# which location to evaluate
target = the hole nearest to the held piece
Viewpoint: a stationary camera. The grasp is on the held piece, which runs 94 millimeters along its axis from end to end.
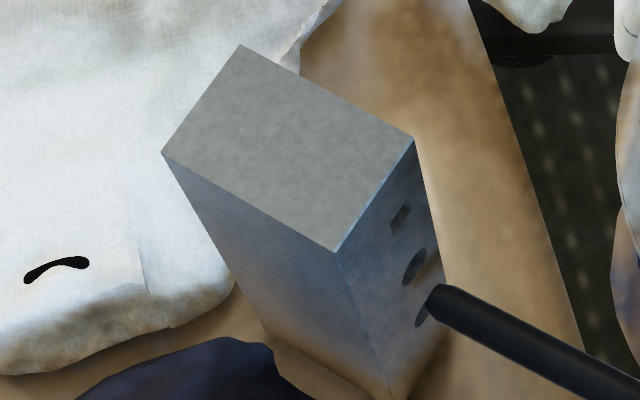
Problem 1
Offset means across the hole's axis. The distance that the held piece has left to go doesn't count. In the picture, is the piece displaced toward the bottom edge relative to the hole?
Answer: Yes
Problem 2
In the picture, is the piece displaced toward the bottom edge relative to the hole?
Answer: Yes
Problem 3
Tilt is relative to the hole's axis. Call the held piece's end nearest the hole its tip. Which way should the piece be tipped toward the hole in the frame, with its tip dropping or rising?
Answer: rising
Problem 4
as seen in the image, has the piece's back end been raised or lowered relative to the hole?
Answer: it's been raised.
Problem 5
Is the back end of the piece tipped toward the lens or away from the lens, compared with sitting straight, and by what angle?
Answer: Toward the lens, 7.0°
